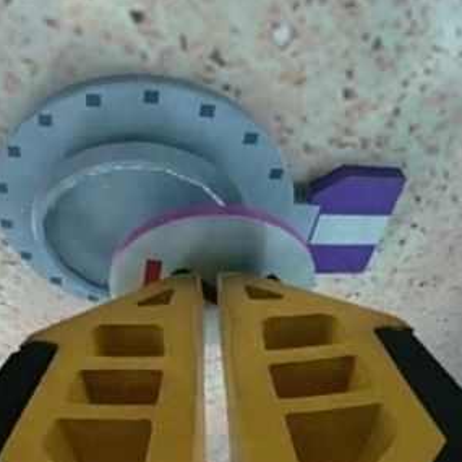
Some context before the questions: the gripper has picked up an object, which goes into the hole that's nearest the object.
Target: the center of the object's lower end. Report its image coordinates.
[212, 278]
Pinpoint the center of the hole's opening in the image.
[139, 243]
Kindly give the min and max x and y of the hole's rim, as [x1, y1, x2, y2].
[45, 169, 234, 300]
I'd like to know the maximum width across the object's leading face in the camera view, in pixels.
201
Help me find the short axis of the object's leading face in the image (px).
129
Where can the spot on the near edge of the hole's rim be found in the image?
[133, 168]
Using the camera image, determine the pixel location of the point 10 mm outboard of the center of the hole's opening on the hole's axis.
[137, 277]
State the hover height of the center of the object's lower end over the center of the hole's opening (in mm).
13.1
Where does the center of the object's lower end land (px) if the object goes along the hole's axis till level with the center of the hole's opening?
[208, 232]
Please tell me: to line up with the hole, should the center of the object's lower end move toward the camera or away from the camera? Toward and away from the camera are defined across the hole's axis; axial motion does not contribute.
Away
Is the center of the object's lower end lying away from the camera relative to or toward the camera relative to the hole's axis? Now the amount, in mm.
3.5 mm toward
